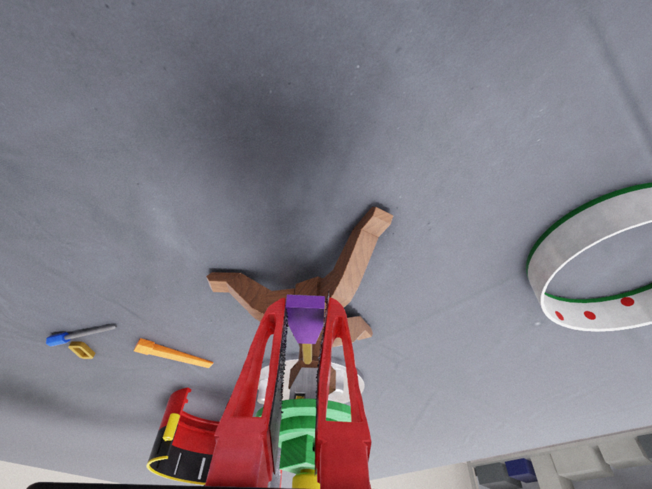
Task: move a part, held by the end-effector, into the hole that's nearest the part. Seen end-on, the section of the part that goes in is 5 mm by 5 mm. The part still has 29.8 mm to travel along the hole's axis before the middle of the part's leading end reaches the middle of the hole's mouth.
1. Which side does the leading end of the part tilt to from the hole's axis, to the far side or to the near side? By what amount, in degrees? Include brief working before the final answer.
If it were straight, the part would be seen about 27° from end-on
It's seen about 18° from end-on
Its rear end leans 27 - 18 = 9° to the near side, so its leading end points to the far side
Answer: Far side, 9°
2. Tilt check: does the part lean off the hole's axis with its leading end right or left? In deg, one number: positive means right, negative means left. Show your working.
Leading end at [307, 360]
50 mm back along its center line: [306, 325]
If it were straight, that would be at [304, 310]
The difference has a component of 0.5 px right
At about 2.12 px/mm, that's 0.5 / 2.12 = 0.2 mm
Its rear end leans asin(0.2 / 50) = 0° that way
Answer: 0
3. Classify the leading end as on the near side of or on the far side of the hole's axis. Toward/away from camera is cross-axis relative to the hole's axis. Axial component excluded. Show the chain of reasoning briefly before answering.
Leading end at [307, 360], hole at [299, 397]
Gap along the axis ≈ 29.8 mm
Pushed straight in, it lands at [309, 382]
Its miss has a component of 13.7 px to the far side
Scale that way ≈ 1.57 px/mm
Offset = 13.7 / 1.57 = 8.7 mm
Answer: Far side
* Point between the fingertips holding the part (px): [305, 304]
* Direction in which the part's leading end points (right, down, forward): [-0.03, 0.59, 0.81]
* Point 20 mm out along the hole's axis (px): [298, 383]
